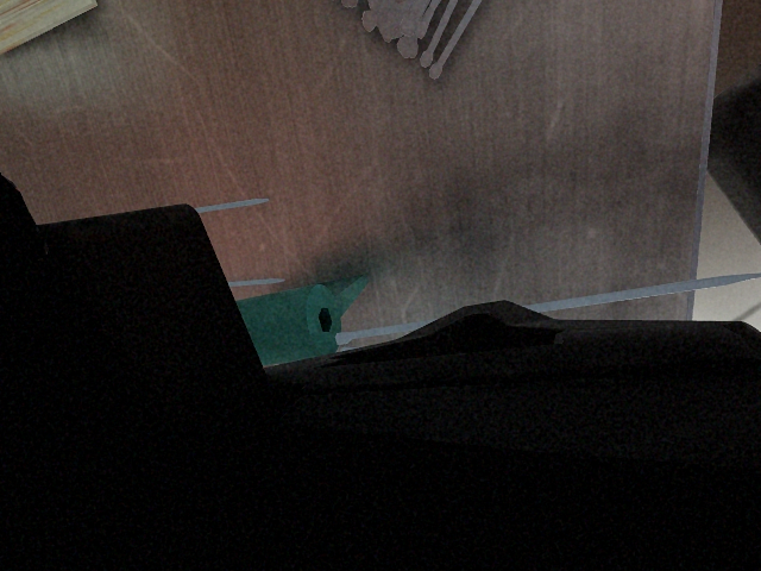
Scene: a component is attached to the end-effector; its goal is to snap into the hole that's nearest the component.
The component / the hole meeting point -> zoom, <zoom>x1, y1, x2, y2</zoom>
<zoom>300, 250, 450, 400</zoom>
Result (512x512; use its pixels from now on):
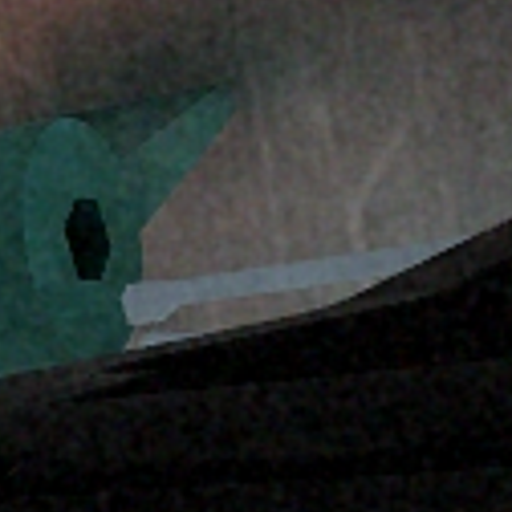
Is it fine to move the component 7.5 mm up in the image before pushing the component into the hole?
Not yet. Tilt the component's back end 6° away from the camera, pivoting on its leading end. Then make that move, and push it straight in.
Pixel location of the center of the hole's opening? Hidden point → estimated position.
(88,239)
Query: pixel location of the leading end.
(124,305)
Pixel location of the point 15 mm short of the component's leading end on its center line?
(251,287)
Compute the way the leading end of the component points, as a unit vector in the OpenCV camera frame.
[-0.90, 0.18, 0.40]
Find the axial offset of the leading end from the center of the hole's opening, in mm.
3.2
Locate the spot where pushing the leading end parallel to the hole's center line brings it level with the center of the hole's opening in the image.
(96,309)
